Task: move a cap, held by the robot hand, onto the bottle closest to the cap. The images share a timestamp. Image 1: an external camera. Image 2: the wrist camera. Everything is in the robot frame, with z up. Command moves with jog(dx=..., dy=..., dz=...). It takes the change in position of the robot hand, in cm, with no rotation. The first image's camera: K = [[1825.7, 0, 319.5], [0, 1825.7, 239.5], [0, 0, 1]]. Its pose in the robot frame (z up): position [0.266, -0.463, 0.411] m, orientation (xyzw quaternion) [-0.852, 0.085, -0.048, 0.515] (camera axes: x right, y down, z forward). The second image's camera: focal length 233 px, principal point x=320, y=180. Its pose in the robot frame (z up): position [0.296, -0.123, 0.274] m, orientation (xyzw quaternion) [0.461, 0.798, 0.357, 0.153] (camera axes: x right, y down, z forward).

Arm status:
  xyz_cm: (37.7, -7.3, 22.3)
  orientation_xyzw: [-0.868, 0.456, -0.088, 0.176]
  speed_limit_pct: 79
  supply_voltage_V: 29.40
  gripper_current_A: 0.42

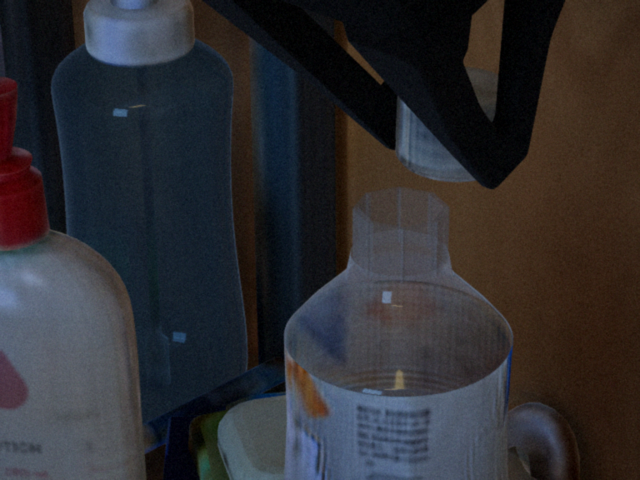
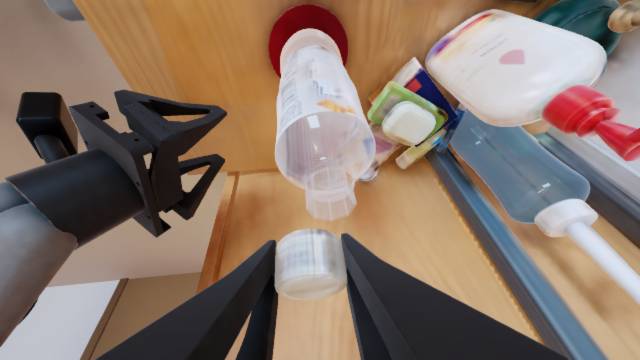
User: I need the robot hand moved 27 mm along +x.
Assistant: jog(dx=2.7, dy=0.0, dz=0.0)

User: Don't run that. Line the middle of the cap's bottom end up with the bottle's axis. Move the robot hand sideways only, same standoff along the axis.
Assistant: jog(dx=-1.2, dy=0.6, dz=0.0)
